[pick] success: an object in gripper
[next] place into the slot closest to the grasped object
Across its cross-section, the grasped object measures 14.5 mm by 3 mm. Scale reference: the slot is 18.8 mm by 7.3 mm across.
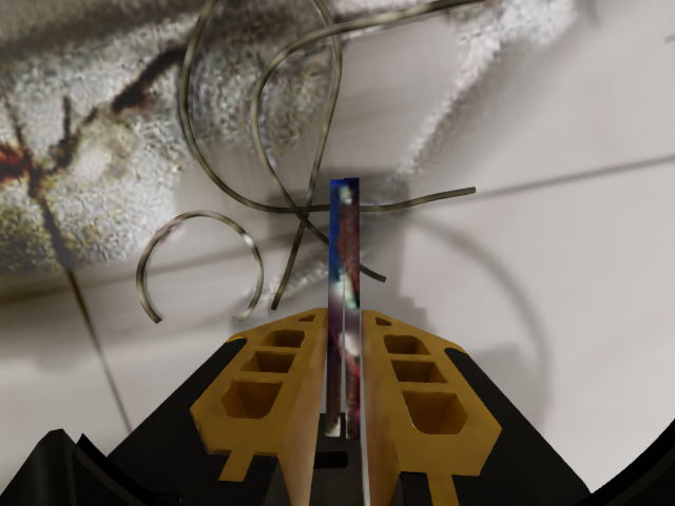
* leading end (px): [342, 435]
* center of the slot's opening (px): [325, 459]
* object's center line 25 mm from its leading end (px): [343, 378]
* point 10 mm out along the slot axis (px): [323, 439]
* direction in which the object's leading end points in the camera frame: [0.00, 1.00, 0.07]
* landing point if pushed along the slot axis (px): [344, 458]
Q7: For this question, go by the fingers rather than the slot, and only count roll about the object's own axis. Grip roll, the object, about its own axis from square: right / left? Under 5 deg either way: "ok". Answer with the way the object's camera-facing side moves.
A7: ok
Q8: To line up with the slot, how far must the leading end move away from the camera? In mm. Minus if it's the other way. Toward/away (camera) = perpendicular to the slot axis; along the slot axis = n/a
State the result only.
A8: 1.0
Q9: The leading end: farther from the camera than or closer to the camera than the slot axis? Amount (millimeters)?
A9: 1.0 mm closer
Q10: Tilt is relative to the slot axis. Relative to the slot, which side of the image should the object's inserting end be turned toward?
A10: Right
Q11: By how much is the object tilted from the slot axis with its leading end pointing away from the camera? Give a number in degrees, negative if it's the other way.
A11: -4.1
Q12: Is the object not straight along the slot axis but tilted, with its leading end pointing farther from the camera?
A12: no
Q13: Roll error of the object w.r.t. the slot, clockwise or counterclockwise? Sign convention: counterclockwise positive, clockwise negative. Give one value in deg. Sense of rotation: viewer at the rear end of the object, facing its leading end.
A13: 0.6
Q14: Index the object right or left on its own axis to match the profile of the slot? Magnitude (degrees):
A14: 0.6 deg left
